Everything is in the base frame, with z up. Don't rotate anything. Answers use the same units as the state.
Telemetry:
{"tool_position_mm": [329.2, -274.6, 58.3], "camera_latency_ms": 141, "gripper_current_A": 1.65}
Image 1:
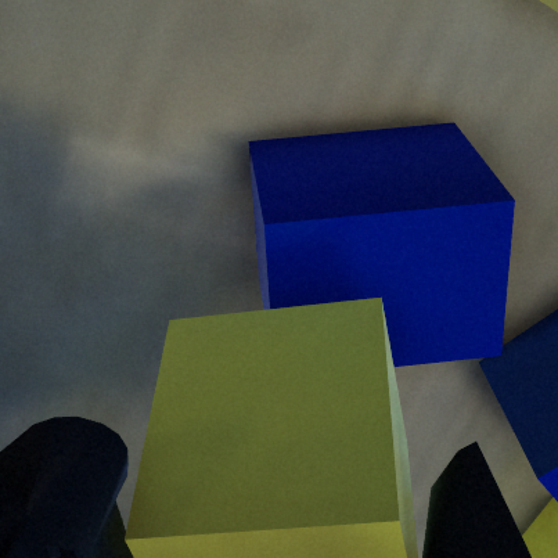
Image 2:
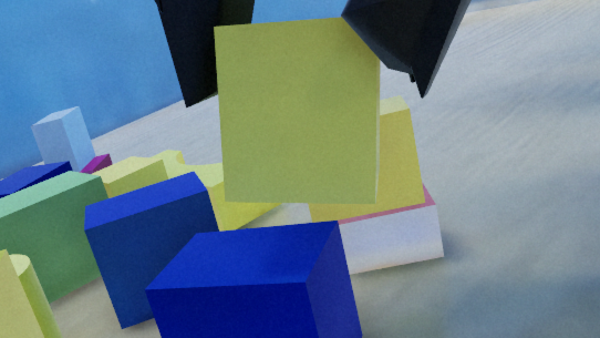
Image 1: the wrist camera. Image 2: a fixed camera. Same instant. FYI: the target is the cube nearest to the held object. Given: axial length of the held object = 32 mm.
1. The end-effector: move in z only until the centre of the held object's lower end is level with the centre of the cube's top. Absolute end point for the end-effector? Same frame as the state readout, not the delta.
[329.2, -274.6, 46.3]
